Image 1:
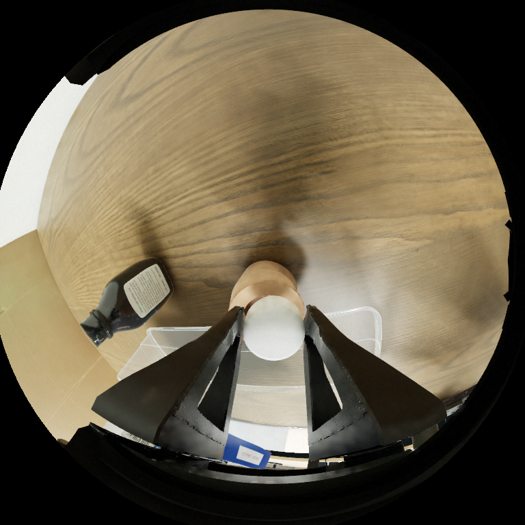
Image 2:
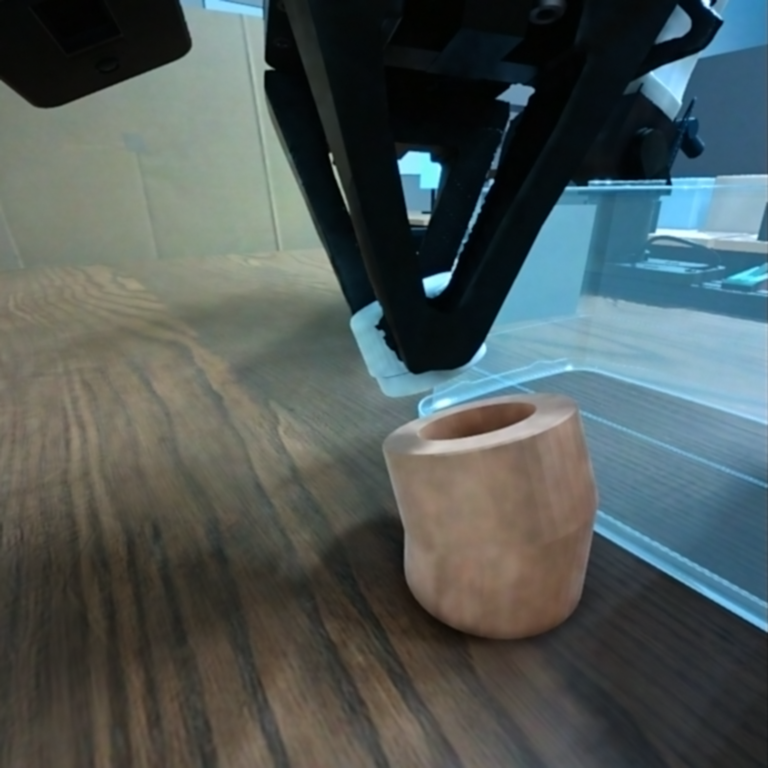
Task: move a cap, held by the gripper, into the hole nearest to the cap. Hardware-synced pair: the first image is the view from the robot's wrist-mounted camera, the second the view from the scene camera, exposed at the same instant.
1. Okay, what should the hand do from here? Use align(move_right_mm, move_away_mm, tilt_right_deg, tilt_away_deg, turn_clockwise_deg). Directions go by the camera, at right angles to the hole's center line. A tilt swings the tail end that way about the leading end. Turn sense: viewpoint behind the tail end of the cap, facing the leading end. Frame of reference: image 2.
align(7.3, 0.1, 9, 10, 0)
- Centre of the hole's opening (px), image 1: (267, 316)
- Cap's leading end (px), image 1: (273, 320)
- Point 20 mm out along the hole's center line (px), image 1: (270, 334)
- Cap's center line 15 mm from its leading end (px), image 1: (274, 330)
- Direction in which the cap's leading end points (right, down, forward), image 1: [0.04, -0.05, 1.00]
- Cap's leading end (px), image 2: (433, 370)
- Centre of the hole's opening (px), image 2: (475, 420)
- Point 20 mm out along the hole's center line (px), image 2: (457, 346)
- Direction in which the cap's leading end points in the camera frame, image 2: [0.41, 0.87, 0.26]
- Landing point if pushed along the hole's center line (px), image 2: (448, 426)
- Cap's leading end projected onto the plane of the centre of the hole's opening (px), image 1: (270, 307)

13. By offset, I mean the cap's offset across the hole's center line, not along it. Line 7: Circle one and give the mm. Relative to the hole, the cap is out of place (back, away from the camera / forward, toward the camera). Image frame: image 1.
Forward, toward the camera, 6.4 mm

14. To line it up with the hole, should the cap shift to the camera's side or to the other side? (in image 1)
the other side
